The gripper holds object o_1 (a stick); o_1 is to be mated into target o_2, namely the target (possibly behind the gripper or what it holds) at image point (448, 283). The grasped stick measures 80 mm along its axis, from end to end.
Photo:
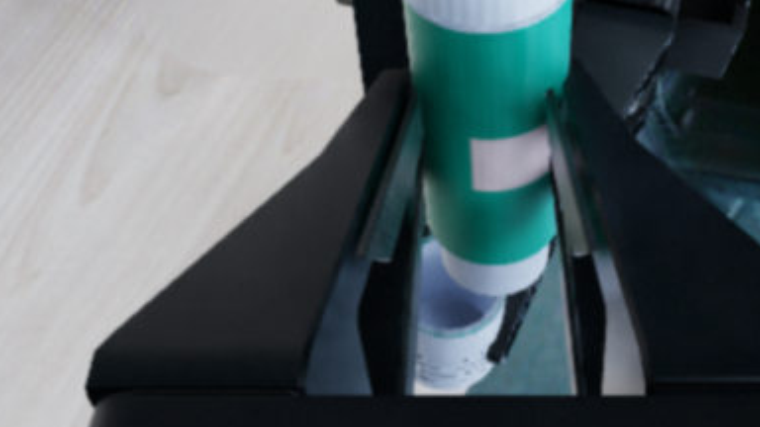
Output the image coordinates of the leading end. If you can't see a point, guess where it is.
(494, 250)
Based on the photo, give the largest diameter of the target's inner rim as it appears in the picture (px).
101 px
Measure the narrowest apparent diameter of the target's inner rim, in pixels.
90 px
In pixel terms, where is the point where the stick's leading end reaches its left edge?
(441, 248)
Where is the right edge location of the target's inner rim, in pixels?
(498, 287)
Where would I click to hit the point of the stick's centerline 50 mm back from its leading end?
(489, 57)
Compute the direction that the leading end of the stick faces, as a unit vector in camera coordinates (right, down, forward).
[0.07, 0.69, 0.72]
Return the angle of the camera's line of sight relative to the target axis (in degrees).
28°
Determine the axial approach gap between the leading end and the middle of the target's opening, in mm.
25.7 mm
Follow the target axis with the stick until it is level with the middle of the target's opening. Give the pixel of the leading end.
(488, 312)
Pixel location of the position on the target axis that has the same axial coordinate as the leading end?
(450, 219)
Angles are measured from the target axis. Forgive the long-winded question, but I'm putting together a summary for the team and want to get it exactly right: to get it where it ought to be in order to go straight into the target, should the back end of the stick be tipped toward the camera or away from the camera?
Toward
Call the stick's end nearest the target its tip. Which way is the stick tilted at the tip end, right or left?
Right
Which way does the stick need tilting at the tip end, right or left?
Left
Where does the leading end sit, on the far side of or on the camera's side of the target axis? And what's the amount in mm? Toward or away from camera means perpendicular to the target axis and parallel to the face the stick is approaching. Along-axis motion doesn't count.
camera's side, 6.0 mm
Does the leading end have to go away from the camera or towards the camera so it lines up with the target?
away
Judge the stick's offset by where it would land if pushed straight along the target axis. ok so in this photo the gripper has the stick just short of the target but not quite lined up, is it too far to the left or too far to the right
too far to the right
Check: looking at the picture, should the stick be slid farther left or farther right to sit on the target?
Farther left
